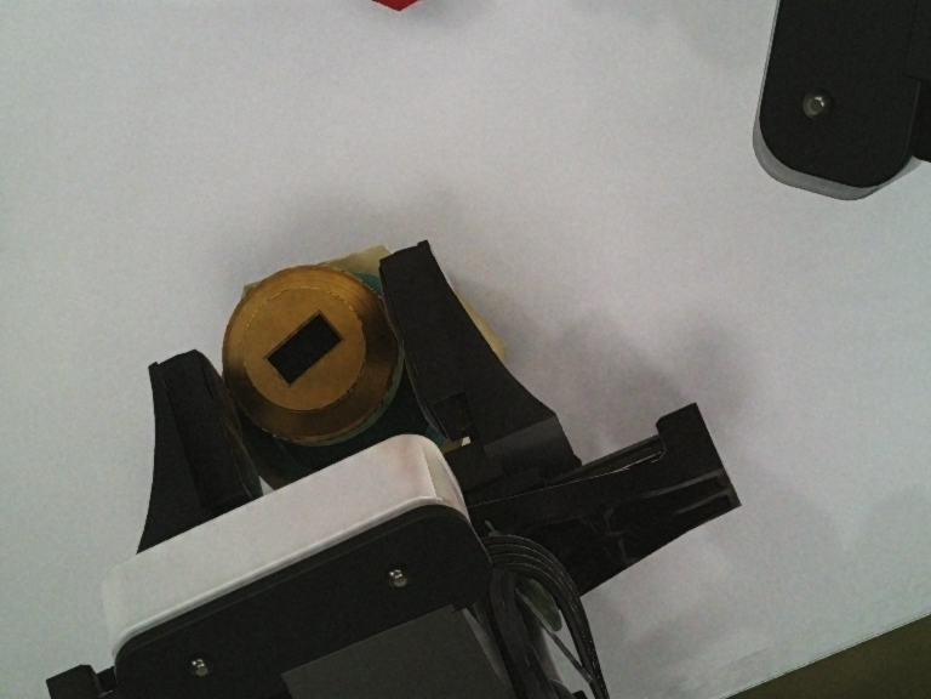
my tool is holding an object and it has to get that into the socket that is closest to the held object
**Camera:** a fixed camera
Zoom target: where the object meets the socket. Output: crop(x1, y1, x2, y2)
crop(180, 110, 660, 590)
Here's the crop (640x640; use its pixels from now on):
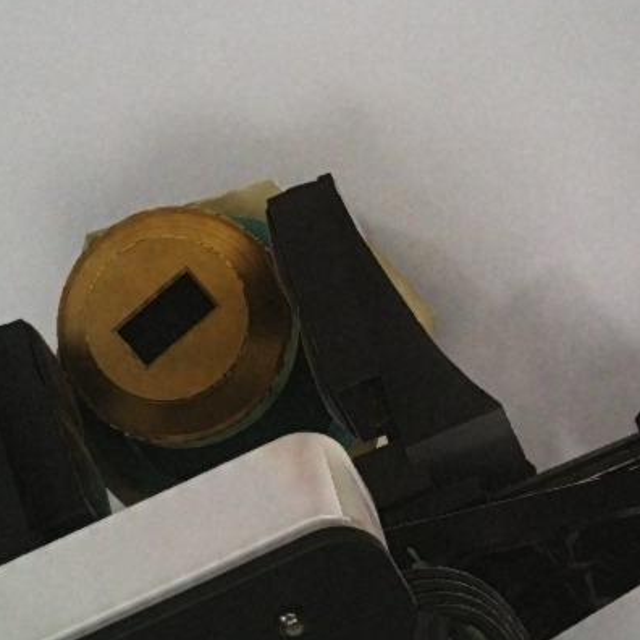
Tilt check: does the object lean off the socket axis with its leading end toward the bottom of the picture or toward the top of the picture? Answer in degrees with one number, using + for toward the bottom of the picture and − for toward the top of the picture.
+4
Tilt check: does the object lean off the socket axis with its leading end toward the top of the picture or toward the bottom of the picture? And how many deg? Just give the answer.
Down, 4 degrees
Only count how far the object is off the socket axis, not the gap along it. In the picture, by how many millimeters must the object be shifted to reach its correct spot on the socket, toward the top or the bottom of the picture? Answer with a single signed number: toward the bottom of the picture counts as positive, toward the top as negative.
+6.6 mm
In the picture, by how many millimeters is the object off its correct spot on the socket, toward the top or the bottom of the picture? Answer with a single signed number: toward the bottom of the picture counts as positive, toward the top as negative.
-6.6 mm
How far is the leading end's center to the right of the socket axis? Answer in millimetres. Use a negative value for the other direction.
-7.2
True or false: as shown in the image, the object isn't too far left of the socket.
False
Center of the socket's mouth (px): [223, 367]
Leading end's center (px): [182, 330]
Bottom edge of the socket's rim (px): [223, 489]
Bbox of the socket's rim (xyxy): [102, 245, 344, 489]
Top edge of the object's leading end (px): [184, 213]
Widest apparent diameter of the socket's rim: 244 px
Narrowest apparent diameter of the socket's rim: 240 px
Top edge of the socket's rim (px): [223, 245]
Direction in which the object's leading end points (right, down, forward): [0.13, 0.13, 0.98]
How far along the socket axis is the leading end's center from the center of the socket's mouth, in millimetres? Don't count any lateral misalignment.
Unclear from nearly end-on: about 0 to 65 mm. A side view would settle it.
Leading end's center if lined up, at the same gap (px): [221, 366]
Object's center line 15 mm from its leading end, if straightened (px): [170, 325]
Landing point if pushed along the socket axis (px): [184, 331]
